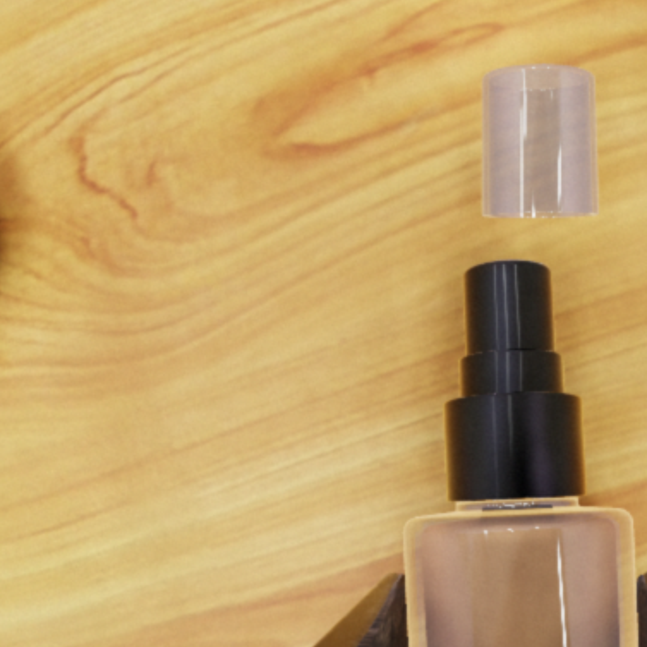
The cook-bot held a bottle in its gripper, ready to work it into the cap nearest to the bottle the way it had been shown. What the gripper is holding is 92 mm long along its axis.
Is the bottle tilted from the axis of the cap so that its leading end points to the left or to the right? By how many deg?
Left, 1.6°
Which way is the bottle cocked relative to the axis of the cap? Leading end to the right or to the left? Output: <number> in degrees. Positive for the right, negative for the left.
-1.6
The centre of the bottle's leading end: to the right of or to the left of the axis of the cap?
Left
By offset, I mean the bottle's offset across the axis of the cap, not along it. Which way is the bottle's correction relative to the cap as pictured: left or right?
Right
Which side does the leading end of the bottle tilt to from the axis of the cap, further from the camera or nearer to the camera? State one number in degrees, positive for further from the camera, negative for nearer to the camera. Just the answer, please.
15.8
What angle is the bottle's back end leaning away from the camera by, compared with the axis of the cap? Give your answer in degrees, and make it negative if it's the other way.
-15.8
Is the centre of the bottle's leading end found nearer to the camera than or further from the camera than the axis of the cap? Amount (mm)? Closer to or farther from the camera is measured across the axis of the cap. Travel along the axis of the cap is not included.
Hard to tell from this view: somewhere between 16.0 mm nearer and 8.0 mm further. A closer look or another angle would help.
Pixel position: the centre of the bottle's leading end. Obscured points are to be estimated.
(507, 270)
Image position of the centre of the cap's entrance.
(540, 215)
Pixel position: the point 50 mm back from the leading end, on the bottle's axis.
(520, 576)
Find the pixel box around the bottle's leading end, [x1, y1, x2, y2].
[462, 258, 551, 281]
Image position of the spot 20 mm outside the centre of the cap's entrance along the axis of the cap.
(541, 334)
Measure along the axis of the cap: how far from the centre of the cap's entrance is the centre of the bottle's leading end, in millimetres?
9.1 mm
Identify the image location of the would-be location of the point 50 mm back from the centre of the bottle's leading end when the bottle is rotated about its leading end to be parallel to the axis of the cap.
(512, 559)
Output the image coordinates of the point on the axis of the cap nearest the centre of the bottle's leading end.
(540, 269)
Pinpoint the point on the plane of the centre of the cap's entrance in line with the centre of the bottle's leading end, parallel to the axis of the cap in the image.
(506, 215)
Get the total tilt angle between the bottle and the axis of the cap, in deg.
15.8°
